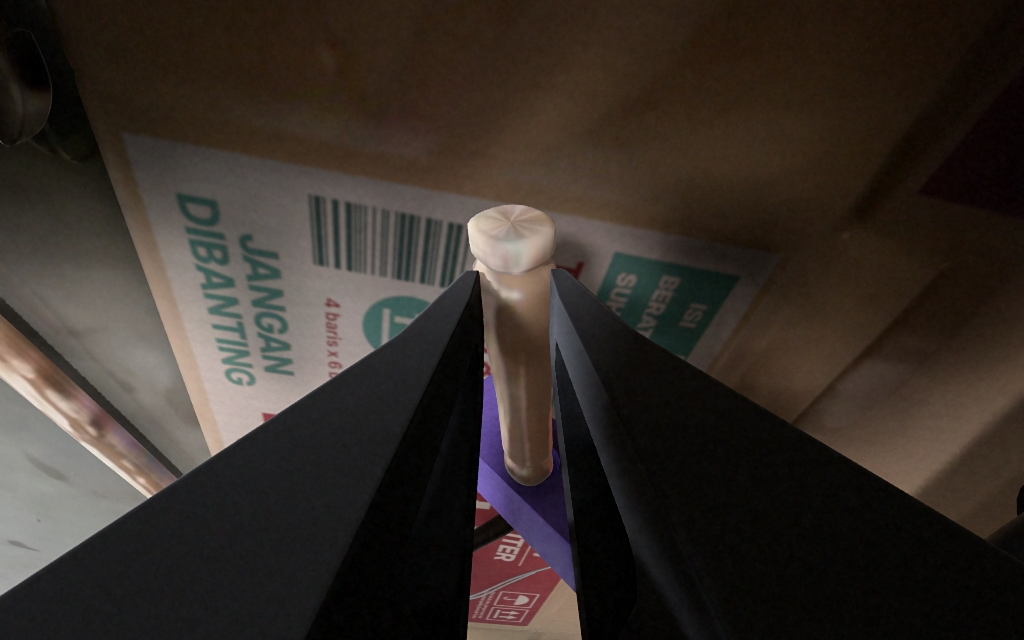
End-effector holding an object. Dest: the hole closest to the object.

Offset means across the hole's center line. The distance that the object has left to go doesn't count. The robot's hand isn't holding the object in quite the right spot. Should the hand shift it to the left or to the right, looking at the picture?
It should shift it to the right.
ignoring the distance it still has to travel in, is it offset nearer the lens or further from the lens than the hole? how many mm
nearer the lens, 3 mm
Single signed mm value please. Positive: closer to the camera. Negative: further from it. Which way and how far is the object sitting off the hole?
3
